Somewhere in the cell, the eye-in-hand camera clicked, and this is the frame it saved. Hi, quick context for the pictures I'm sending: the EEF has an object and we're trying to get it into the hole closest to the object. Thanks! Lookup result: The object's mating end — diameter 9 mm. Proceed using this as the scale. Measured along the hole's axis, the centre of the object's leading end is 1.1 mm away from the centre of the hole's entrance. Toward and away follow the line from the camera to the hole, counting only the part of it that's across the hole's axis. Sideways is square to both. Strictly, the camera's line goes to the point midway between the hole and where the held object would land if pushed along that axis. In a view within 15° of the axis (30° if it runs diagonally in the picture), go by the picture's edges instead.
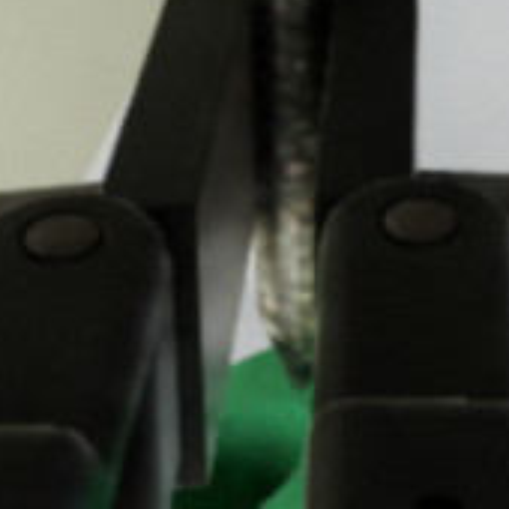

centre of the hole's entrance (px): (236, 464)
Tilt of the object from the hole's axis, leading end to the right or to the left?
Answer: left
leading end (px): (299, 386)
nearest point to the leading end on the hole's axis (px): (230, 453)
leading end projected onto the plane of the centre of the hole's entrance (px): (305, 396)
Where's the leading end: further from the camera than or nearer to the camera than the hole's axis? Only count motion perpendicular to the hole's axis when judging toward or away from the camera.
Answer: further
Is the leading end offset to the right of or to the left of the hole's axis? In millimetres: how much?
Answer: right, 7.7 mm
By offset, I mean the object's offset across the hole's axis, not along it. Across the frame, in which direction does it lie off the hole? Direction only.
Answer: right
